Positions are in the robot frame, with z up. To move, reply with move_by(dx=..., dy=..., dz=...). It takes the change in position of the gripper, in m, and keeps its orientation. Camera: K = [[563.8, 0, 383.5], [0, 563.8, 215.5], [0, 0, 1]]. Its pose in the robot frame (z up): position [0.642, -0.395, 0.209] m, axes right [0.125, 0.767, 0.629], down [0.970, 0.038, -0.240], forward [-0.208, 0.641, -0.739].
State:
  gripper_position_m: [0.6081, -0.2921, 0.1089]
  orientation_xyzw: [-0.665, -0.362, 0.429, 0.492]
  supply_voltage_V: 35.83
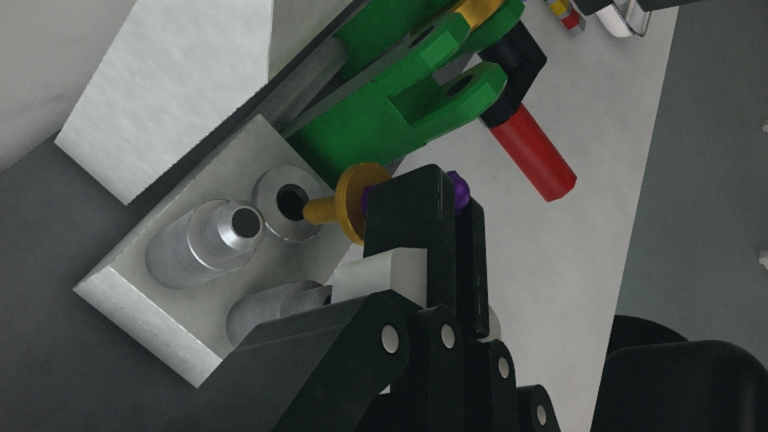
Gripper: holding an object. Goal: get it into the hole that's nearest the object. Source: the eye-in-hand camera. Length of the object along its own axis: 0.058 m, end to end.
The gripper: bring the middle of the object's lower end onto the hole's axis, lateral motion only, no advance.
move_by(dx=-0.0053, dy=-0.0003, dz=0.0000)
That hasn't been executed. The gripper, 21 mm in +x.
move_by(dx=0.0210, dy=0.0000, dz=0.0000)
